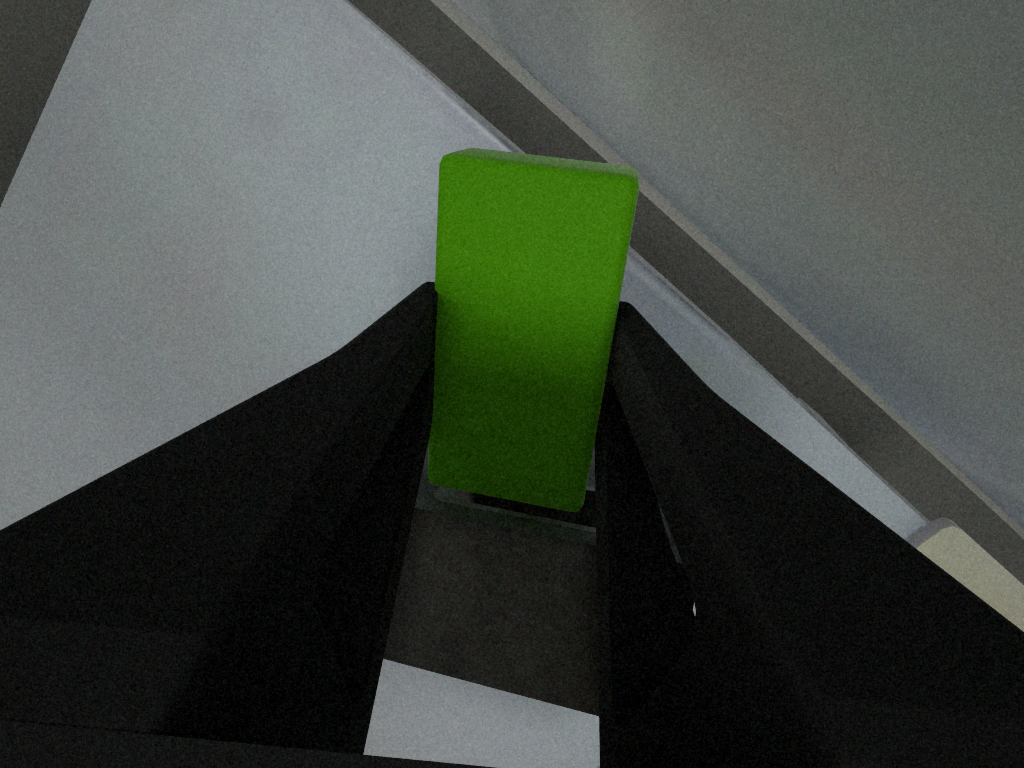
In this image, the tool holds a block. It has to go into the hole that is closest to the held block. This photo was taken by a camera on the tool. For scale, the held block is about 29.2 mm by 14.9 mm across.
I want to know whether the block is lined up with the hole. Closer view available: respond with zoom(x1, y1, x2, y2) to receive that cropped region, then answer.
zoom(140, 160, 720, 740)
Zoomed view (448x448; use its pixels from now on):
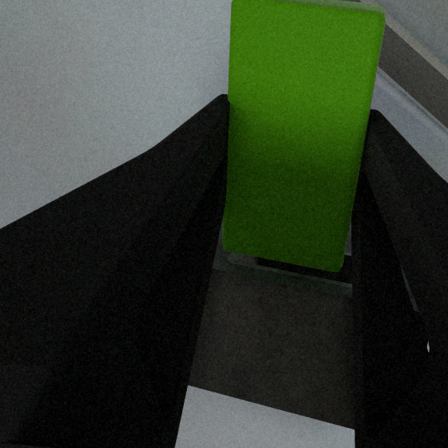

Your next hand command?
Swing the block's tail end 11.4 degrees away from the camera, pivoting on its leading end. Roll it 3.5 degrees clockwise, as seen from its tail end. Move the block 6 mm right. Then guide it straight in.

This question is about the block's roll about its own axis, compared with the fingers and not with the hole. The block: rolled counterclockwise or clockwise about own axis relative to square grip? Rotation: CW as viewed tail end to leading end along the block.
Clockwise

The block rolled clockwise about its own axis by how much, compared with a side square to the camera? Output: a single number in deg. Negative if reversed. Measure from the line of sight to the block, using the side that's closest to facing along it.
+7.8

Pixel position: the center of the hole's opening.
(307, 260)

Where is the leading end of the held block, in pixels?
(285, 247)

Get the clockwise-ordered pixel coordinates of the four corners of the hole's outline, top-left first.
(258, 238), (369, 259), (365, 286), (239, 261)

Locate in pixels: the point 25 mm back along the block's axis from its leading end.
(295, 155)

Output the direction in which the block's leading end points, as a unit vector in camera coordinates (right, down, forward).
[-0.09, 0.90, 0.43]

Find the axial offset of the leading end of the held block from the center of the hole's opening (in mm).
3

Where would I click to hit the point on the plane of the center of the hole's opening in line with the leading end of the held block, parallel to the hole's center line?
(284, 257)

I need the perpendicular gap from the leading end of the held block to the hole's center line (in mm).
6
